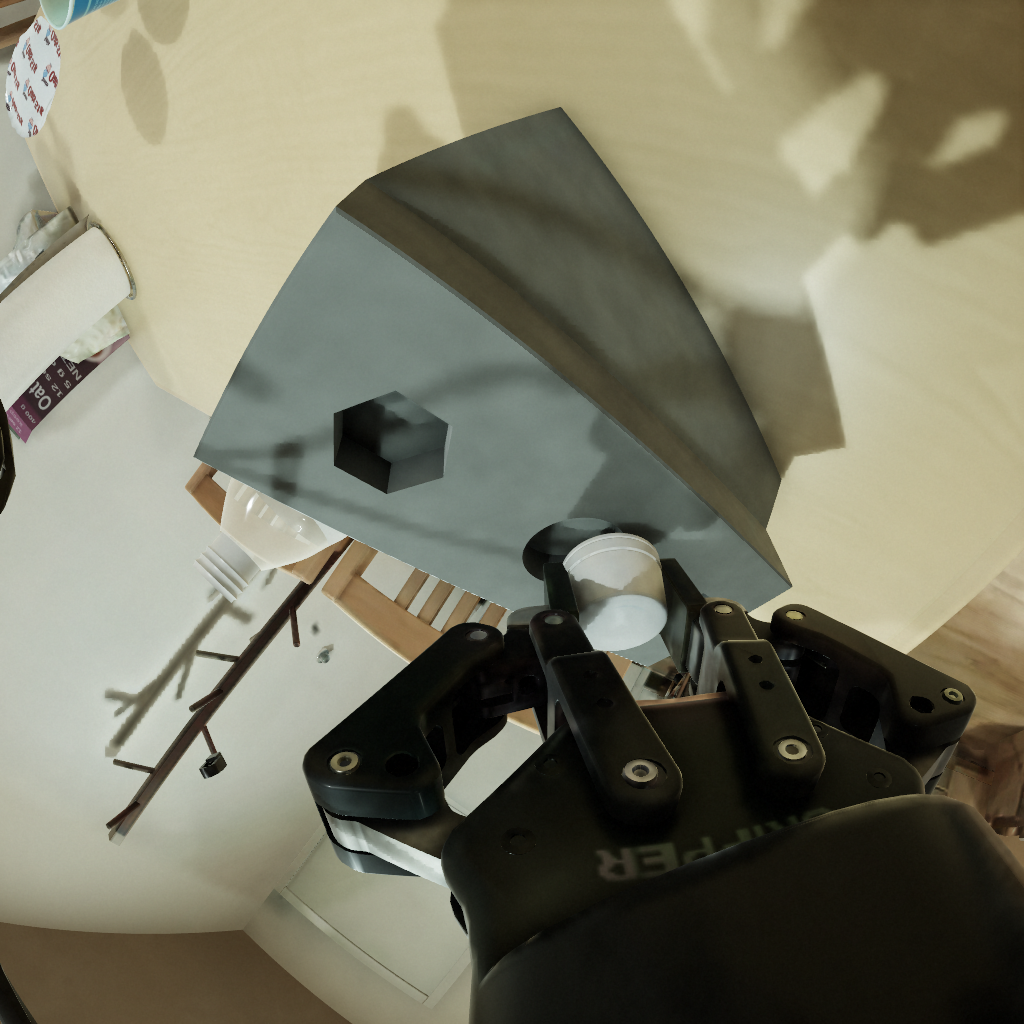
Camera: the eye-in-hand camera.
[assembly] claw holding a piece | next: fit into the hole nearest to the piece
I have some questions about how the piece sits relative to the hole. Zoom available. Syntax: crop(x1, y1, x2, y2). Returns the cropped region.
crop(470, 380, 780, 690)
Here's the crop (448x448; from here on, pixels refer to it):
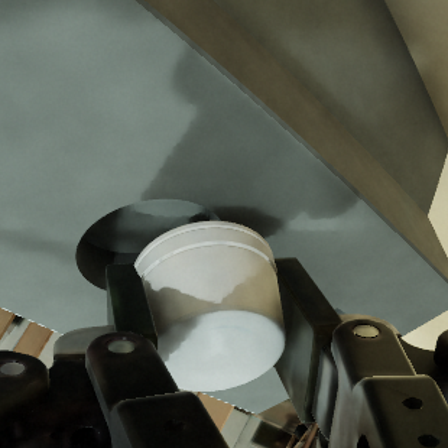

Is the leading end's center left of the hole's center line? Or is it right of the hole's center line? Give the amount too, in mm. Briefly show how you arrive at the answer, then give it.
Leading end at (202, 272), hole at (151, 251)
Gap along the axis ≈ 9.9 mm
Pushed straight in, it lands at (194, 238)
Its miss has a component of 44.6 px right
Scale that way ≈ 4.22 px/mm
Offset = 44.6 / 4.22 = 10.6 mm
Answer: Right, 10.6 mm

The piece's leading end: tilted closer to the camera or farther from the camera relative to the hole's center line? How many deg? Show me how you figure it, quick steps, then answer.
If it were straight, the piece would be seen about 55° from end-on
It's seen about 49° from end-on
Its back end leans 55 - 49 = 6° closer to the camera, so its leading end points farther from the camera
Answer: Farther, 6°

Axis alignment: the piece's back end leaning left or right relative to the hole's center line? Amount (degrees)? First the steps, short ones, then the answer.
Leading end at (202, 272)
20 mm back along its center line: (215, 342)
If it were straight, that would be at (220, 346)
The difference has a component of 3.9 px left
At about 4.74 px/mm, that's 3.9 / 4.74 = 0.8 mm
Its back end leans asin(0.8 / 20) = 2° that way, so its leading end points right
Answer: Left, 2°

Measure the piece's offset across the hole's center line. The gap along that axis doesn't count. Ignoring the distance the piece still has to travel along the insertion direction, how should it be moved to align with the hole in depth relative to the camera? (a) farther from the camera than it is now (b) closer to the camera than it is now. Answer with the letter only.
a

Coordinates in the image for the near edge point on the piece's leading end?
(193, 221)

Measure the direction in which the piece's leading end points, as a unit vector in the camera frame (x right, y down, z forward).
[-0.01, -0.66, 0.75]
